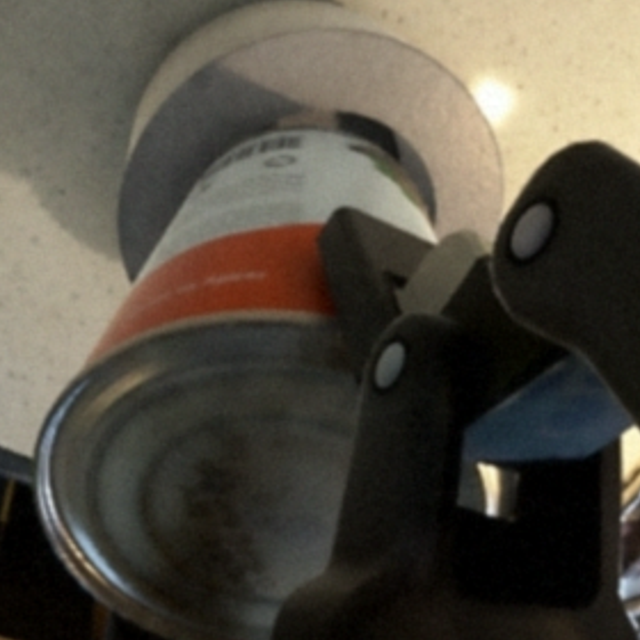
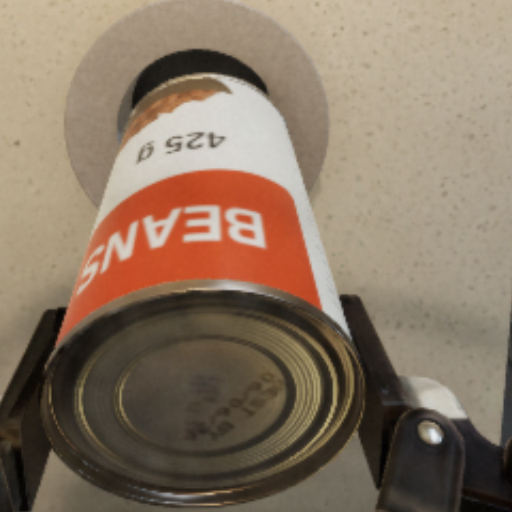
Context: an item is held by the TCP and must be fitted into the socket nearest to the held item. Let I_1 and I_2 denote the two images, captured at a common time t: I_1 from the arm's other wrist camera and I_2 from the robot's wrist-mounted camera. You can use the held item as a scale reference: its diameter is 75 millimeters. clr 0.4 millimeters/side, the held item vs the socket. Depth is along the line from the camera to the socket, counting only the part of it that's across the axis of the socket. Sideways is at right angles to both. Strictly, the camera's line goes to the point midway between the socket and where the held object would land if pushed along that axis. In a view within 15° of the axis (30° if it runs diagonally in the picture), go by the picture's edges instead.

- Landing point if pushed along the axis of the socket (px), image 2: [207, 141]
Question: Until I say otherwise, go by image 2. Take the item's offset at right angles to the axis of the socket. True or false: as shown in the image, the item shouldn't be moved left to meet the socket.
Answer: False
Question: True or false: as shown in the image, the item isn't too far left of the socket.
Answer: True
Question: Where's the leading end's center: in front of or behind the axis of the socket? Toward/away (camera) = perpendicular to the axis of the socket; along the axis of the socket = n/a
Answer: Behind
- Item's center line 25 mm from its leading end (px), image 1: [300, 287]
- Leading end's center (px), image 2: [206, 150]
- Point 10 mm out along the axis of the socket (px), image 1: [327, 242]
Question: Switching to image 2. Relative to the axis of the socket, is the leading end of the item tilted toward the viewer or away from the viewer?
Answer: Toward
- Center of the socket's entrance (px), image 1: [320, 228]
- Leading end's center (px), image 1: [304, 250]
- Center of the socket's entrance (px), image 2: [198, 129]
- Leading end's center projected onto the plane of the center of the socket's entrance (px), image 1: [297, 231]
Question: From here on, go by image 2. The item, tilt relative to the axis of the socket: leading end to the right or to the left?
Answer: Left
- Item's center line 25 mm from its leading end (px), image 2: [206, 184]
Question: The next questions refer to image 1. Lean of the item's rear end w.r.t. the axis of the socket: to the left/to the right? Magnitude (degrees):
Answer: Left, 9.1 deg
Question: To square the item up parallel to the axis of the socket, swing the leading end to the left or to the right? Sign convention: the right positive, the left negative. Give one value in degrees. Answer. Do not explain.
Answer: -9.1
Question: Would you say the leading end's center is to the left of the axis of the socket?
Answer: Yes
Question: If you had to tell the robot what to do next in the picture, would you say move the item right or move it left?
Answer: I'd say move it right.
